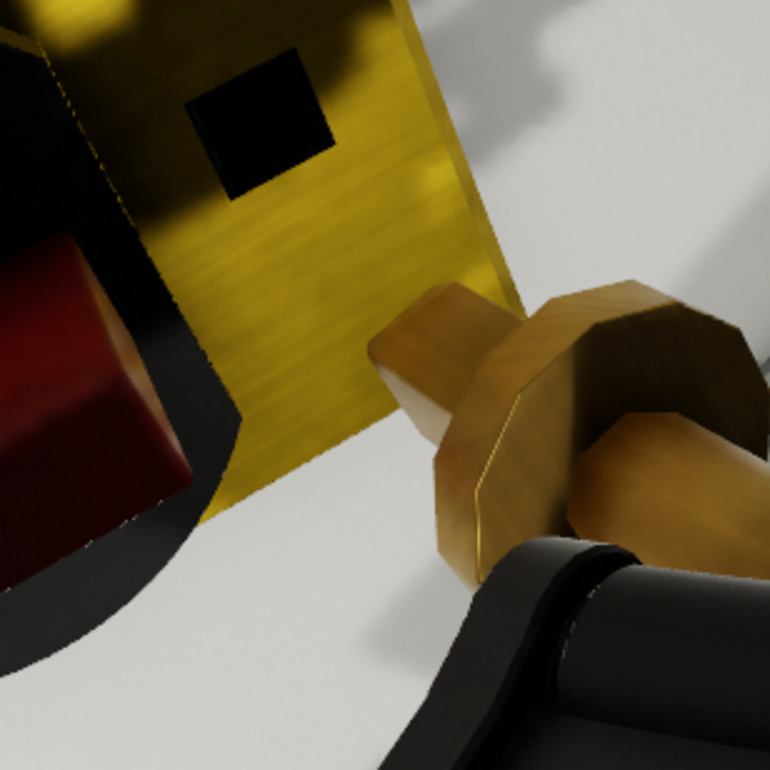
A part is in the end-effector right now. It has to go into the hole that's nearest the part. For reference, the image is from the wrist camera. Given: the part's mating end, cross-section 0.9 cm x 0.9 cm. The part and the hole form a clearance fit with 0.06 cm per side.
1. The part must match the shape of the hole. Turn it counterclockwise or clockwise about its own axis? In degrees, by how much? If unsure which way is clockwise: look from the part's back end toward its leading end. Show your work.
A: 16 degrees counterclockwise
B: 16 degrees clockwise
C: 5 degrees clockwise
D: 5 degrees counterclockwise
Across its leading end, its midline runs from (380, 379) to (456, 313)
Matched to the hole, that would run from (378, 376) to (458, 316)
So it's rolled about 5° counterclockwise
So: C

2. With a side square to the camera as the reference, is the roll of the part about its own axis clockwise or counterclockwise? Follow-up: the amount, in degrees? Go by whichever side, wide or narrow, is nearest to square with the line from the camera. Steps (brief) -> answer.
Across its leading end, its midline runs from (380, 379) to (456, 313)
Square to the camera, that would run from (391, 389) to (447, 302)
So it's rolled about 19° clockwise
So: Clockwise, 19 degrees

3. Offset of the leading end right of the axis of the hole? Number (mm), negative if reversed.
0.3

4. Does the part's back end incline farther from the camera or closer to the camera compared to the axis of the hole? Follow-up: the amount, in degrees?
Closer, 7 degrees

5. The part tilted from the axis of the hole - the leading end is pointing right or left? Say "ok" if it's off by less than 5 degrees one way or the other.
Left

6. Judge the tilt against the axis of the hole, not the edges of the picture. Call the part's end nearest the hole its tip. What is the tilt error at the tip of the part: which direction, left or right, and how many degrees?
Left, 12°

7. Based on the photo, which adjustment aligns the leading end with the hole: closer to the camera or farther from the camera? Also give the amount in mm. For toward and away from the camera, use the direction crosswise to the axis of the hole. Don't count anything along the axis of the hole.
Closer, 2.0 mm

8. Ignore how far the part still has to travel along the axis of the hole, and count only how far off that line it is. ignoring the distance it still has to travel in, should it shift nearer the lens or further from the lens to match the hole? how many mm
nearer the lens, 2.0 mm
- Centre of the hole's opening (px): (261, 125)
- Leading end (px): (419, 346)
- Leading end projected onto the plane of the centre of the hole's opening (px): (274, 137)
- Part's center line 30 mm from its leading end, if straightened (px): (610, 599)
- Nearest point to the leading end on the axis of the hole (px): (404, 333)
